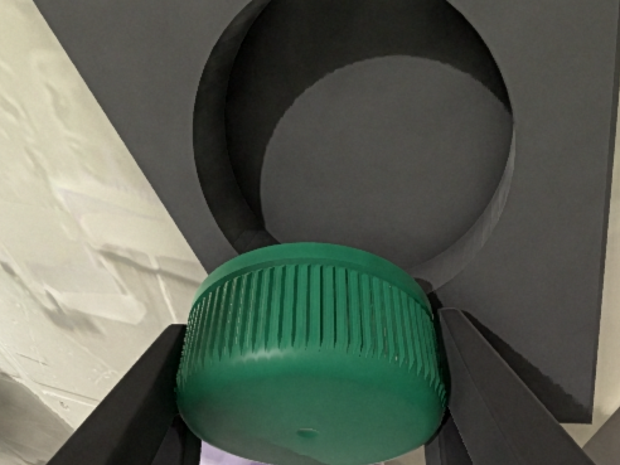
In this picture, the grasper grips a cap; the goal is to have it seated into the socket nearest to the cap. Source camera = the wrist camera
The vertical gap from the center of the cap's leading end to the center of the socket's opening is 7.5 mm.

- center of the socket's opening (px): [335, 187]
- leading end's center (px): [309, 335]
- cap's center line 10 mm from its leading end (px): [307, 383]
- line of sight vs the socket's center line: 28°
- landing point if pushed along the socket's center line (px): [321, 309]
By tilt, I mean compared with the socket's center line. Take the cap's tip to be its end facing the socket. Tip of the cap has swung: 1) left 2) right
1
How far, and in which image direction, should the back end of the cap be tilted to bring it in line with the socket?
18° to the left
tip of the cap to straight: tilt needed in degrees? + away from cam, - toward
+3°
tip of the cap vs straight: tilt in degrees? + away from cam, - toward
-3°
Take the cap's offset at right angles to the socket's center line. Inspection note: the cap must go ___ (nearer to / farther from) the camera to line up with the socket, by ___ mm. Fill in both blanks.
Nearer to, 23.2 mm
